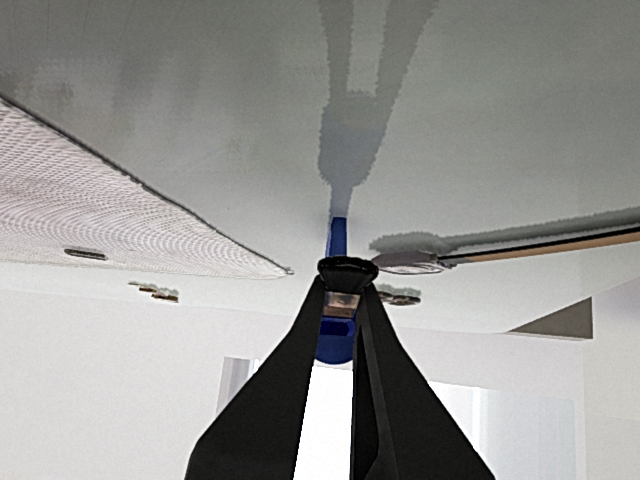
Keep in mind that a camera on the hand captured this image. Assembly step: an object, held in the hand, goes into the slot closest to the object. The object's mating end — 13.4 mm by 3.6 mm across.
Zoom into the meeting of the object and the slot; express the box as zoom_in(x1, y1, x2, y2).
zoom_in(270, 260, 400, 390)
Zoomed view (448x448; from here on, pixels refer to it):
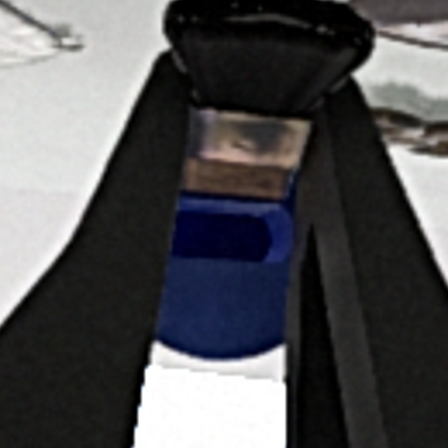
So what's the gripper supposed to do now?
Swing the object's tail end 19° down in the image, pivoting on its leading end. Roll it 3° counterclockwise, as seen from its tail end. Shift the object 1 mm left and 5 mm down in the image. Then push it straight in.
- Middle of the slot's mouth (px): (222, 230)
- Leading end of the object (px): (233, 184)
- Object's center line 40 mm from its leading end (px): (274, 7)
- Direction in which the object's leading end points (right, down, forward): [-0.06, 0.53, 0.85]
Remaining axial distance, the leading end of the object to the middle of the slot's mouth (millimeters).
Hard to tell from nearly end-on: about 0 to 18 mm. A look from the side would help.
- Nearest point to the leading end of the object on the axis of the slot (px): (224, 228)
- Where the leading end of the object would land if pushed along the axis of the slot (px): (231, 186)
